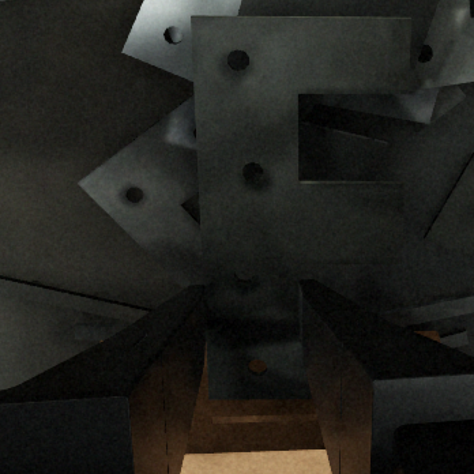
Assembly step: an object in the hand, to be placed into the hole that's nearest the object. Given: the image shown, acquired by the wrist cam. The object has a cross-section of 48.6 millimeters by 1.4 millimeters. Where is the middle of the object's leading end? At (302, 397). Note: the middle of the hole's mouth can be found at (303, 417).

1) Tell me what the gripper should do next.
Roll the object 3 degrees counterclockwise, as seen from its back end. Move the object 5 mm away from the camera. Then guide it straight in.
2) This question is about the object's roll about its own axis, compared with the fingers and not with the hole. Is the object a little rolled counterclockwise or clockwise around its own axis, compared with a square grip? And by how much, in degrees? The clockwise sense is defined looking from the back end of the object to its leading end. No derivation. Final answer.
Clockwise, 6 degrees
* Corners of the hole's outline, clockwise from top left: (212, 417), (393, 411), (394, 417), (211, 423)
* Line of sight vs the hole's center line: 47 degrees
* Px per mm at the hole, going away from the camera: 2.7
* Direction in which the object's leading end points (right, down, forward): [-0.01, 0.95, 0.30]
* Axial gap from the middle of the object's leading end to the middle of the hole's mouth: 11 mm
